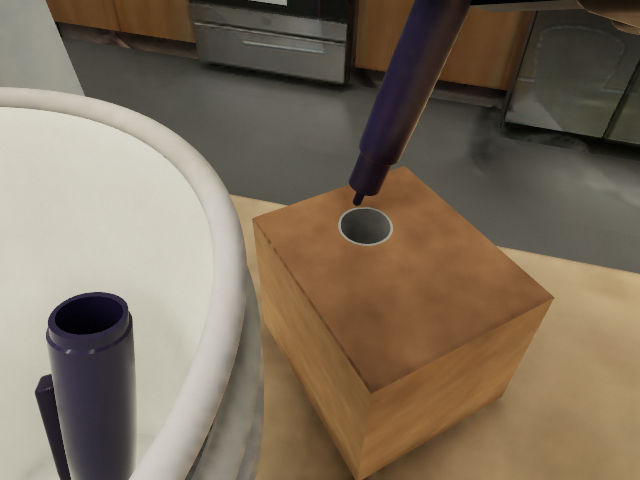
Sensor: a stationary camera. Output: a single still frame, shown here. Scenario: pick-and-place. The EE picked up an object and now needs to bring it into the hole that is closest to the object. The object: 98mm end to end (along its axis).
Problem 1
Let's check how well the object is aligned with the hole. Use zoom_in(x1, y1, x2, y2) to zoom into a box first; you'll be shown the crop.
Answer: zoom_in(270, 40, 520, 290)
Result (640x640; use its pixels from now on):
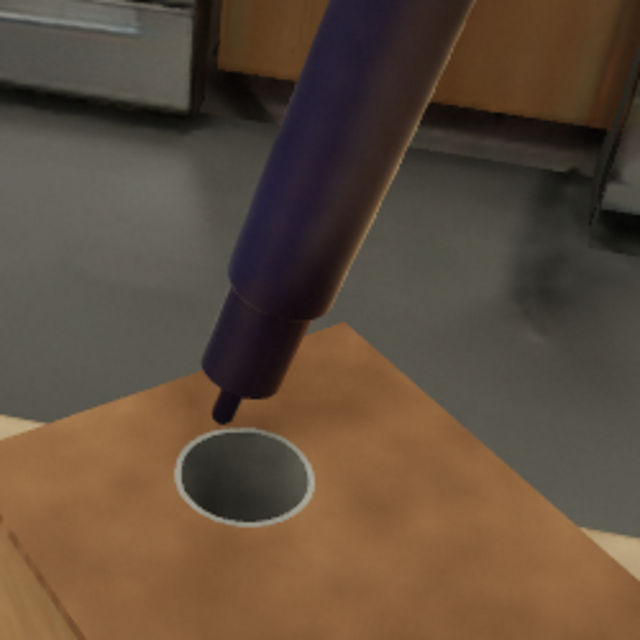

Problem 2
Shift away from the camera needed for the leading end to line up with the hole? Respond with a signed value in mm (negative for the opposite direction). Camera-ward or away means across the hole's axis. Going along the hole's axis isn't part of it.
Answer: -5.9

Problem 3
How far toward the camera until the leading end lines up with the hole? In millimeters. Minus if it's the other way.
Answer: 5.9

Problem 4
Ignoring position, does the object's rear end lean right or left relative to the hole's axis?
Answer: Right

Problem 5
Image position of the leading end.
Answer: (219, 421)

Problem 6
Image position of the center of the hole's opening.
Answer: (244, 475)

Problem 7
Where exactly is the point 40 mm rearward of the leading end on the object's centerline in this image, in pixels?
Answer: (358, 102)

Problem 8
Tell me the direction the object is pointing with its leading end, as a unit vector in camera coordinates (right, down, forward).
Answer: [-0.27, 0.69, 0.67]

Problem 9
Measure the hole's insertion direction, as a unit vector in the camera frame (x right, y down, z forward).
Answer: [-0.01, 0.72, 0.70]

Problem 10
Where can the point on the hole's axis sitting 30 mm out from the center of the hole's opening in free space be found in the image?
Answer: (266, 241)

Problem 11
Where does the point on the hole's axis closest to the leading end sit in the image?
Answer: (246, 458)

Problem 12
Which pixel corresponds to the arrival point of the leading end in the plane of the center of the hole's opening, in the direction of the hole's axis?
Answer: (218, 438)
